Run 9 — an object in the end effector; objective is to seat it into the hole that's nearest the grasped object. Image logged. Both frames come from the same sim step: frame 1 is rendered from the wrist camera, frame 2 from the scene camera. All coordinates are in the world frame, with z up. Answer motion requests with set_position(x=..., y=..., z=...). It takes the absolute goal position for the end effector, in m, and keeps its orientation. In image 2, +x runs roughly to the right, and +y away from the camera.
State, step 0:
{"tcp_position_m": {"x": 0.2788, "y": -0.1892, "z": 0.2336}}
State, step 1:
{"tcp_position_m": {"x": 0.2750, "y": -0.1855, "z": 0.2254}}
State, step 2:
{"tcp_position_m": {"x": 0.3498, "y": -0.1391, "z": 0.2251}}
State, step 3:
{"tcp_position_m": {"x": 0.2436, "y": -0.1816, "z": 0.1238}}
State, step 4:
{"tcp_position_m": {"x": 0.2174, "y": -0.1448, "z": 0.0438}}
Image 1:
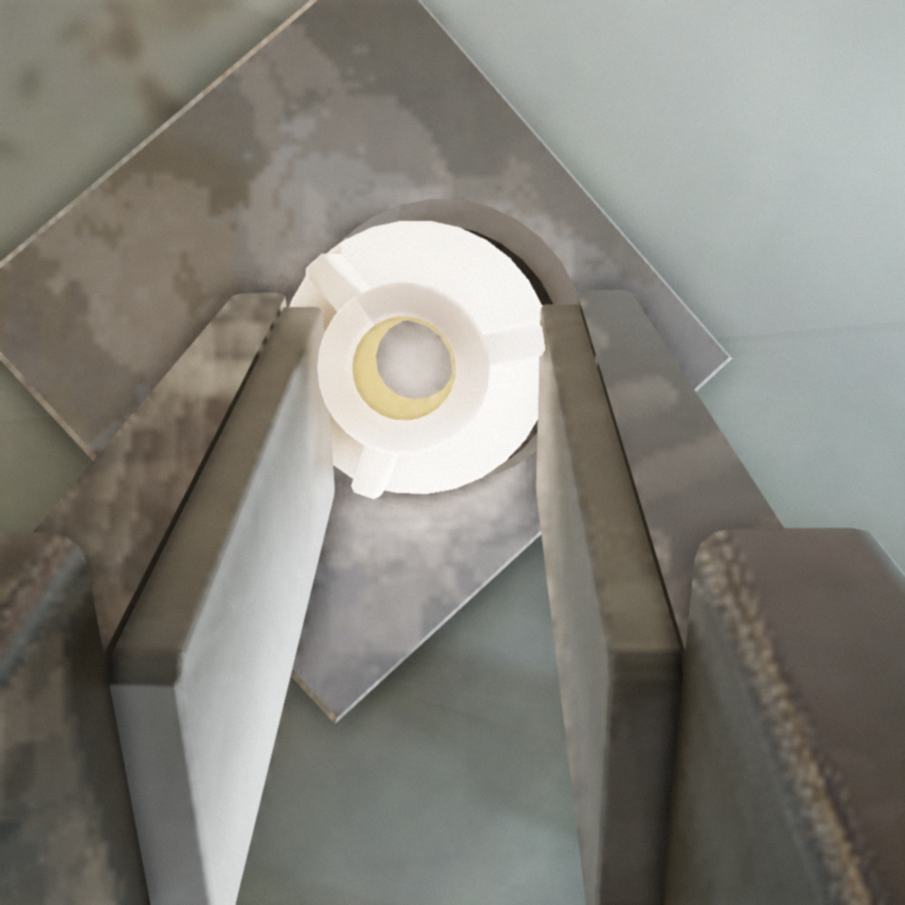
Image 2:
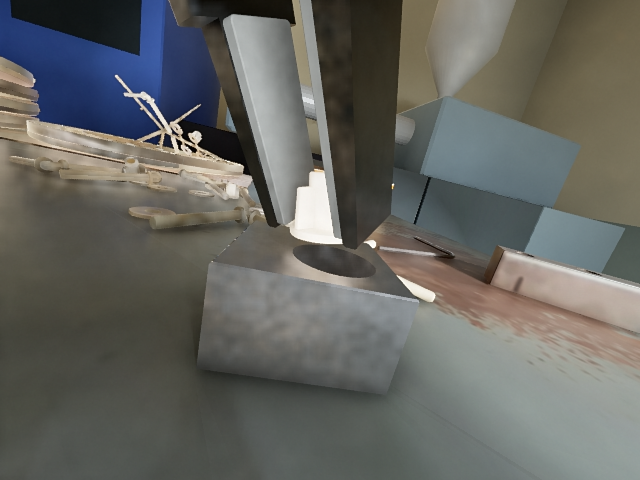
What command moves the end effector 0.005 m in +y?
set_position(x=0.2174, y=-0.1398, z=0.0438)
